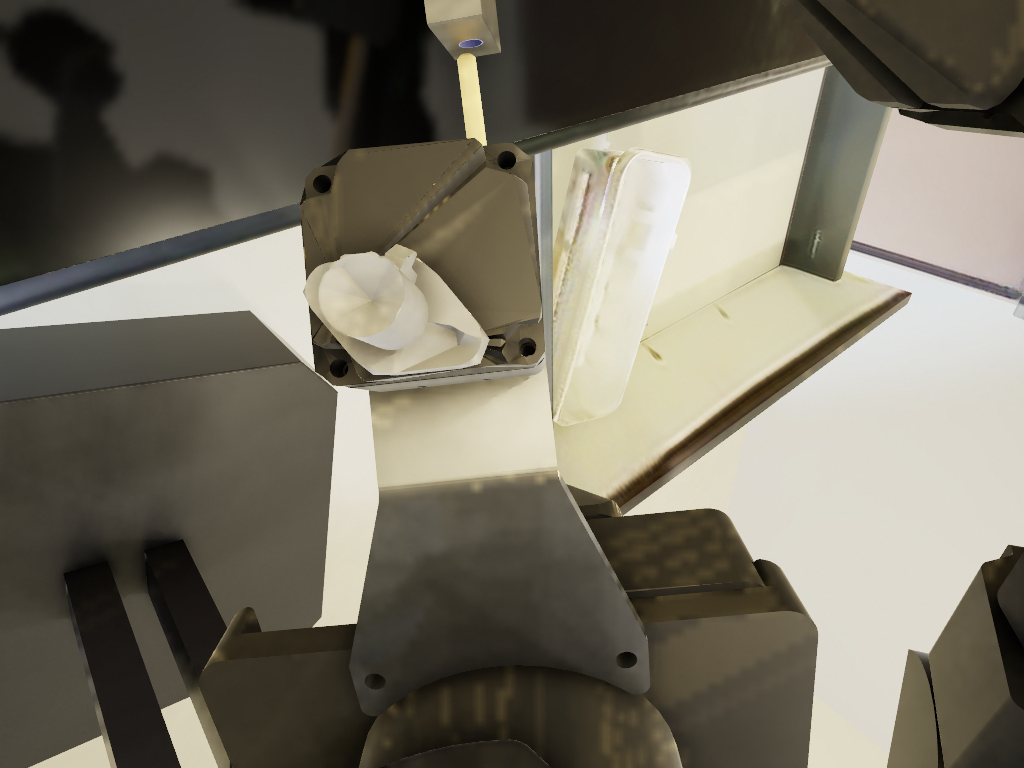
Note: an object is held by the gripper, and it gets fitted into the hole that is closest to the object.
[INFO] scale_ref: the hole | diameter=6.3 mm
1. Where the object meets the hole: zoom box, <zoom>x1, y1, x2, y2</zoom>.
<zoom>400, 20, 550, 170</zoom>
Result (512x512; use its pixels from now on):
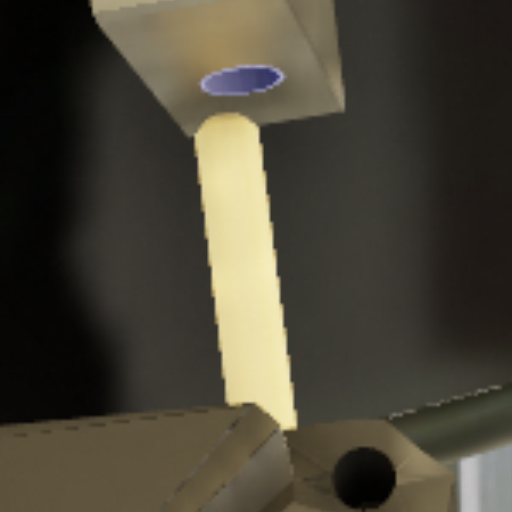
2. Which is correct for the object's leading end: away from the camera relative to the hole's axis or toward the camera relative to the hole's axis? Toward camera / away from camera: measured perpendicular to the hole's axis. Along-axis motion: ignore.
Away
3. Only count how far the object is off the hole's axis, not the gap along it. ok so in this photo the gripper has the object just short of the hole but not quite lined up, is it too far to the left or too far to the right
too far to the left
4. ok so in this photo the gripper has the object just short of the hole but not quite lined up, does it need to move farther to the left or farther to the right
farther to the right
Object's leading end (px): [225, 120]
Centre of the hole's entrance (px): [242, 80]
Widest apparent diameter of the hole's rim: 75 px
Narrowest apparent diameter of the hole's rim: 25 px
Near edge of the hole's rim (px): [240, 68]
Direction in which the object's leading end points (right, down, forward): [-0.12, -0.97, -0.20]
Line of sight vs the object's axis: 74°
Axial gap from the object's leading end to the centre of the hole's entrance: 1.9 mm
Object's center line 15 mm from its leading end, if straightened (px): [248, 307]
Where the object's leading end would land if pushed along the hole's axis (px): [222, 96]
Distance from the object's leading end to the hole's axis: 3.8 mm
